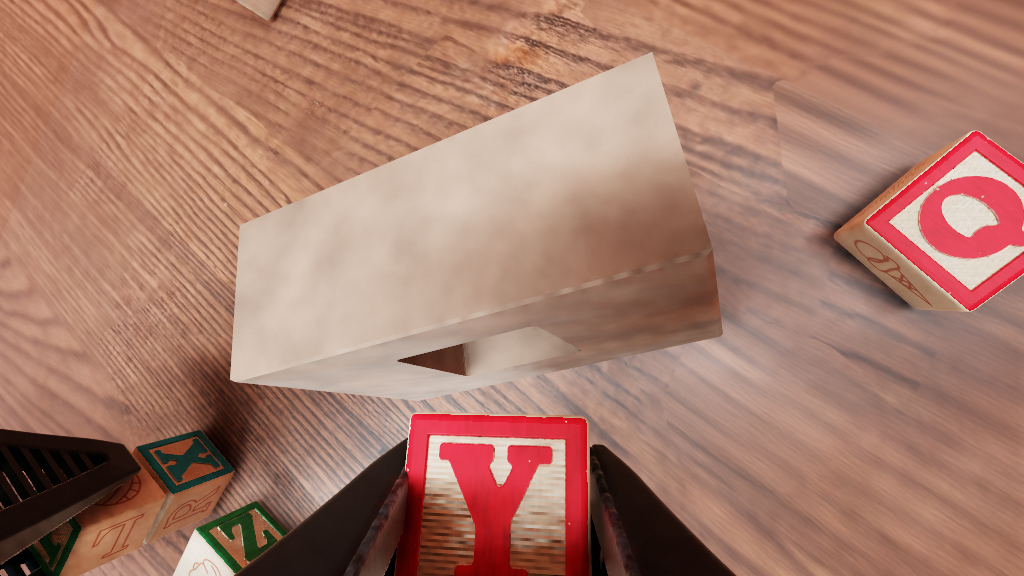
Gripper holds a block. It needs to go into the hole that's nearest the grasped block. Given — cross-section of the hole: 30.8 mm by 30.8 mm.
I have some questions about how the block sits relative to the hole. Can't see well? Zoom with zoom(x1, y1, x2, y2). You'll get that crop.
zoom(240, 176, 640, 576)
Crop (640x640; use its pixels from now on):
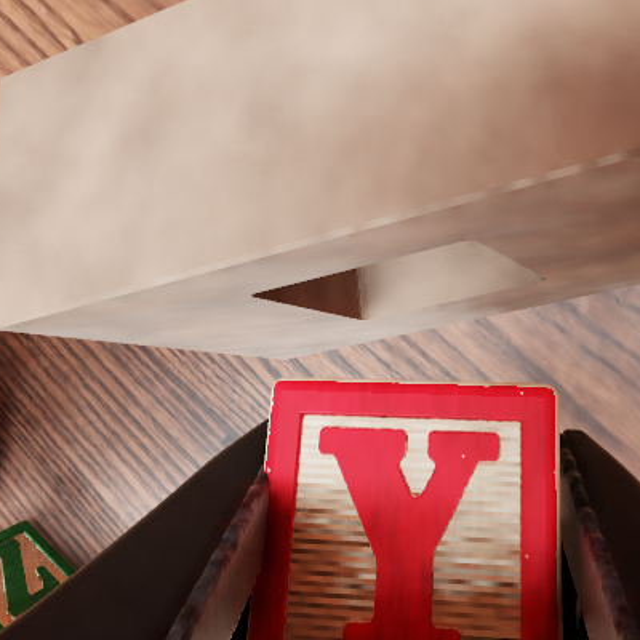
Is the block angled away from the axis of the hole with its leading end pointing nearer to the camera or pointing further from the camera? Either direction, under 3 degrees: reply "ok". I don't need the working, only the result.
ok
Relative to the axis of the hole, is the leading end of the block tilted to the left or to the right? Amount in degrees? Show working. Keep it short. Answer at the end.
Leading end at (430,389)
20 mm back along its center line: (423,575)
If it were straight, that would be at (454,573)
The difference has a component of 30.9 px to the left
At about 9.01 px/mm, that's 30.9 / 9.01 = 3.4 mm
Its back end leans asin(3.4 / 20) = 10° that way, so its leading end points to the right
Answer: right, 10 degrees
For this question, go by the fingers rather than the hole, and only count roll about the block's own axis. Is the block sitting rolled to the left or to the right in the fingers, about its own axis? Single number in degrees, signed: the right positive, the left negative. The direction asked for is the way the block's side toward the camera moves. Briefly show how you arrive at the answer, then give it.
Across its leading end, its midline runs from (309,386) to (556,393)
Square in the fingers, that would run from (306,385) to (555,394)
So it's rolled about 6° to the left
Answer: -6
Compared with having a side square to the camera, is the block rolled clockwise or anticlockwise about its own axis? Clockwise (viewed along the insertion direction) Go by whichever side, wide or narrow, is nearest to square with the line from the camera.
anticlockwise
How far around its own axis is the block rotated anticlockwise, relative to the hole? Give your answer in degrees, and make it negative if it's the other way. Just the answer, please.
-17
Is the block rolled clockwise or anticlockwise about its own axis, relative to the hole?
clockwise
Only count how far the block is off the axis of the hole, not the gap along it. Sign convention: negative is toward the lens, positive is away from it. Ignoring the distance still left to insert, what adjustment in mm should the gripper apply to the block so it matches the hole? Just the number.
8.3
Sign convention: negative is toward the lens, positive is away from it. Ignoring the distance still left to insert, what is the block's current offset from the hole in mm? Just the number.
-8.3
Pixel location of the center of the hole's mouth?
(409,287)
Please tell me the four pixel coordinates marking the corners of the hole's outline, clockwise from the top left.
(246,295), (472,238), (548,279), (364,320)
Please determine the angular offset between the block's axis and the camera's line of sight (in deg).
86 degrees
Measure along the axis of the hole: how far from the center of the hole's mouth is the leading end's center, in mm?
14.5 mm
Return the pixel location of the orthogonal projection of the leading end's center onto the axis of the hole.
(422,396)
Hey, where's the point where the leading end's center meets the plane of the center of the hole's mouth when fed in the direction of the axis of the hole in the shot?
(414,271)
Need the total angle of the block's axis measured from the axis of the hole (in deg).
10 degrees
